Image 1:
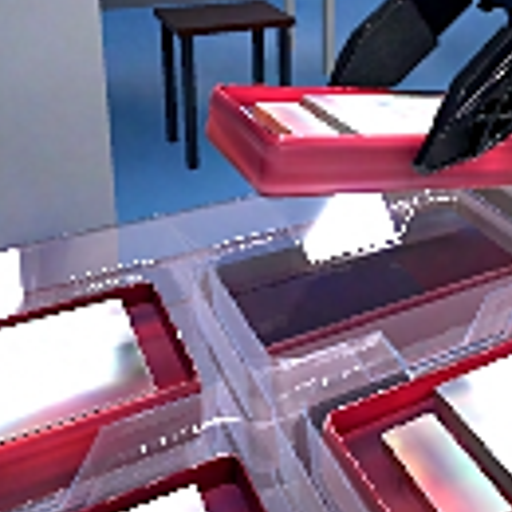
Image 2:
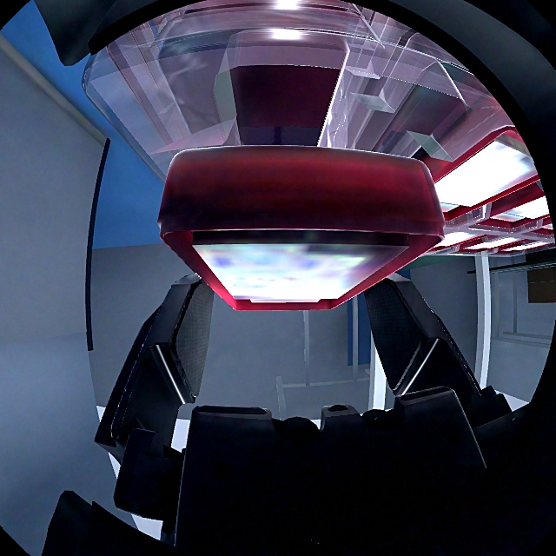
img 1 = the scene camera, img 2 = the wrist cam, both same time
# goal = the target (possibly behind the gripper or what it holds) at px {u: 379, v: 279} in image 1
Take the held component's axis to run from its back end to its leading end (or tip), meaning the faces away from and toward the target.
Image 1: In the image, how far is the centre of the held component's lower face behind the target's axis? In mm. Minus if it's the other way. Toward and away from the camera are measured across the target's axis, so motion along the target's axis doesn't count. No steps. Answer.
-1.9
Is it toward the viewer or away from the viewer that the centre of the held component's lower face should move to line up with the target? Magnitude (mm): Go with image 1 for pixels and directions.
away, 1.9 mm
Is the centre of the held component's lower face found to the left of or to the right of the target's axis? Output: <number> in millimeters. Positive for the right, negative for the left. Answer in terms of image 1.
0.8
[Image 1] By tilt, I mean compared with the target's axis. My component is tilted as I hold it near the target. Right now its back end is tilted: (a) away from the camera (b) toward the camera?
a
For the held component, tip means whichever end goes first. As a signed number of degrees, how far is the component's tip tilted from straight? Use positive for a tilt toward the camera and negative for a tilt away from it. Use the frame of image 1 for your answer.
+6°
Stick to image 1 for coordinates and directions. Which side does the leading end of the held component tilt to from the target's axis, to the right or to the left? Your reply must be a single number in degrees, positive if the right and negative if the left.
-8
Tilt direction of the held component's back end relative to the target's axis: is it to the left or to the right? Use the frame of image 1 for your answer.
right
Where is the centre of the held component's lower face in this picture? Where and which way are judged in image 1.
[383, 162]
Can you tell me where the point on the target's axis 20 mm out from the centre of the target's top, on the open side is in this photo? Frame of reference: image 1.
[380, 231]
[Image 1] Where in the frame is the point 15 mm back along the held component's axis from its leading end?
[390, 122]
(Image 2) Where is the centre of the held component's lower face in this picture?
[289, 244]
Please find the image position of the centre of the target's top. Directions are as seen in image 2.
[280, 140]
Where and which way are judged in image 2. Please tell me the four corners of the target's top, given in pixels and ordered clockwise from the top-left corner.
[221, 40], [353, 44], [305, 189], [248, 190]
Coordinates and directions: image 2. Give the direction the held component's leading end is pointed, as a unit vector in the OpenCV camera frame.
[-0.01, -0.97, 0.25]
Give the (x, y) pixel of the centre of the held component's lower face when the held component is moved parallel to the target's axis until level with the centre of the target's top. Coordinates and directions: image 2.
[285, 141]
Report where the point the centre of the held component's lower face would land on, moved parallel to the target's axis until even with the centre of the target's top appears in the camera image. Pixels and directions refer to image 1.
[381, 282]
